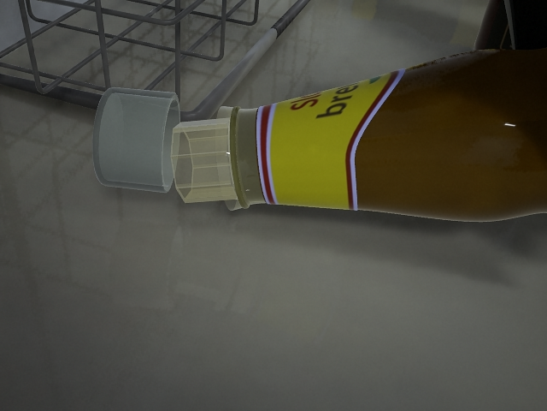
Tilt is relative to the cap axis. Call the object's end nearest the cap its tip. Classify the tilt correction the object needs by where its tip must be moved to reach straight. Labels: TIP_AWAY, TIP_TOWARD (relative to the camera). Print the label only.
TIP_TOWARD
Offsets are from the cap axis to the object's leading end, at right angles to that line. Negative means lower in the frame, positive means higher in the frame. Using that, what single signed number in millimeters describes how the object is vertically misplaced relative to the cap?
-5.7 mm
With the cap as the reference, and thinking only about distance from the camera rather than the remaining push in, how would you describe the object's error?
Further from the camera than the target
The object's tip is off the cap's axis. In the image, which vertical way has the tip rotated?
Down
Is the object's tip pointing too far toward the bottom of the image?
Yes
